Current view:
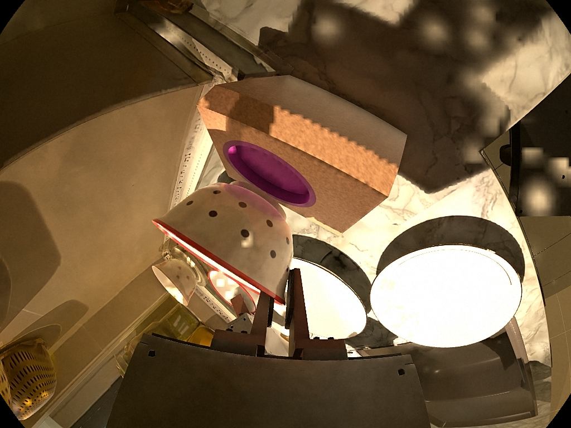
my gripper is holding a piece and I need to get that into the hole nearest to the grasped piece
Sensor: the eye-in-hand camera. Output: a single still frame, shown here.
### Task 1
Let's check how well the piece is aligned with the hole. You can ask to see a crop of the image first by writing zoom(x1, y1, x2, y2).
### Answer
zoom(160, 60, 390, 290)
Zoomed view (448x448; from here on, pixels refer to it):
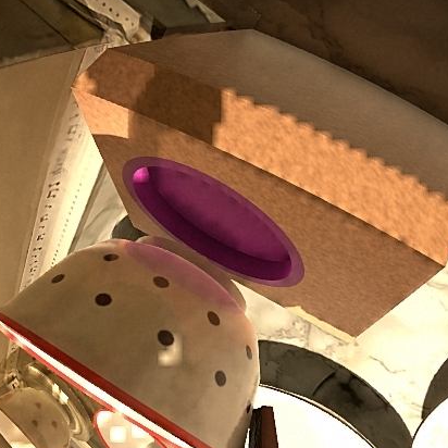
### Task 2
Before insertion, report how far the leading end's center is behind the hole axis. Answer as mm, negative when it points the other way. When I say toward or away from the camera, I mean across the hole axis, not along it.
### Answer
6.7
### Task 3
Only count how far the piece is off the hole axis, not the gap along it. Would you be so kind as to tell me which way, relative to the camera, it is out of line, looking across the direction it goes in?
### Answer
Away from the camera
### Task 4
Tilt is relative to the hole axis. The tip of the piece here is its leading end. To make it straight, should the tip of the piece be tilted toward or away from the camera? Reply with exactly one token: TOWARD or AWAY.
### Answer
TOWARD
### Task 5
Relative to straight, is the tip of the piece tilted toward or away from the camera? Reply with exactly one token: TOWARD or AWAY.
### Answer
AWAY
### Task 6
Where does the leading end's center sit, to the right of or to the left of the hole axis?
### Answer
Right
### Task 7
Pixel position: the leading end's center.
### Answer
x=189, y=279
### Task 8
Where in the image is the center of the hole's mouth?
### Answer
x=209, y=228
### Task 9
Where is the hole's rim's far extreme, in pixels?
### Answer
x=195, y=250
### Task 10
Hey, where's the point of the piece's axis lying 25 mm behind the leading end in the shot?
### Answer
x=156, y=328
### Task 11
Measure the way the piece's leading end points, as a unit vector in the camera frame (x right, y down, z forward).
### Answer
[0.47, -0.80, 0.38]
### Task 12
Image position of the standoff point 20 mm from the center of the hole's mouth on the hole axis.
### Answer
x=183, y=268
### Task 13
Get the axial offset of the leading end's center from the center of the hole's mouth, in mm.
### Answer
21.2
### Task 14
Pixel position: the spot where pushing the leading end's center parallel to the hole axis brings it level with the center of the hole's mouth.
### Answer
x=215, y=238
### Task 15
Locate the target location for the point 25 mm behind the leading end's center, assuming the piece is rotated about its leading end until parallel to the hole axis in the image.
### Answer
x=157, y=330
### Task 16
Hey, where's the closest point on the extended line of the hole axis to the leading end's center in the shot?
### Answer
x=182, y=270
